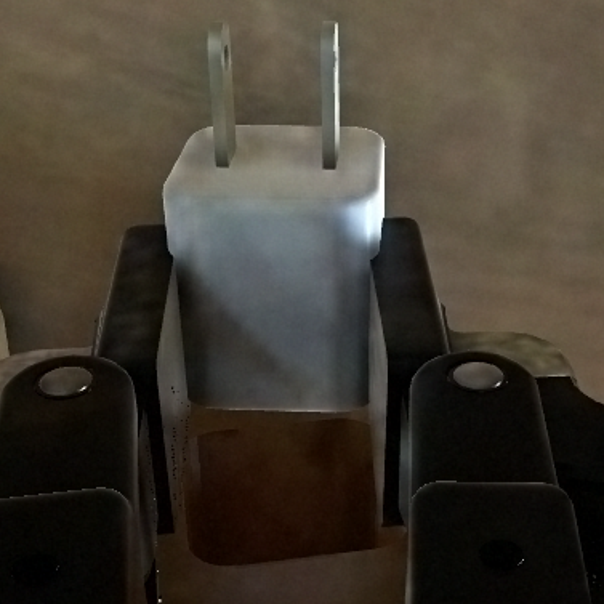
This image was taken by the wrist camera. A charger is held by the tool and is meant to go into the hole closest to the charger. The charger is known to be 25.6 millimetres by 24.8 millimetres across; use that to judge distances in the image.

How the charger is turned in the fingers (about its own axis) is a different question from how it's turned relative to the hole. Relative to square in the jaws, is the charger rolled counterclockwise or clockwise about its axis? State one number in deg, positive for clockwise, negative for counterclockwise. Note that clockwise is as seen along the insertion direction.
+7
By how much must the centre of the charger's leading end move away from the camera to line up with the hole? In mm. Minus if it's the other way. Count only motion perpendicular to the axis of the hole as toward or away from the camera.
-2.6
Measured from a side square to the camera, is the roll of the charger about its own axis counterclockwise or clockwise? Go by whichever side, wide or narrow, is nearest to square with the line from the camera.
clockwise
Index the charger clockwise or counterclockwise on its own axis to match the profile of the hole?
counterclockwise
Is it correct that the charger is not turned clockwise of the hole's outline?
No
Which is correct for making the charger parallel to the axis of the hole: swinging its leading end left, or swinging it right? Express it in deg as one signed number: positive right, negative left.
0
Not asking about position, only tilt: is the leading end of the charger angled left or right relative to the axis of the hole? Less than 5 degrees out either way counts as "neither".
neither
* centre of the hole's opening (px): (289, 485)
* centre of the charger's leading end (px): (286, 361)
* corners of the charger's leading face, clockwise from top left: (210, 314), (383, 318), (376, 417), (175, 411)
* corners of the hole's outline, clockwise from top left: (176, 435), (372, 414), (418, 543), (189, 571)
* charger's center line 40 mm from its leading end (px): (274, 60)
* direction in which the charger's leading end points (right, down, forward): [0.01, 0.86, 0.52]
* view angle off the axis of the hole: 52 degrees
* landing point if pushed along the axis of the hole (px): (290, 474)
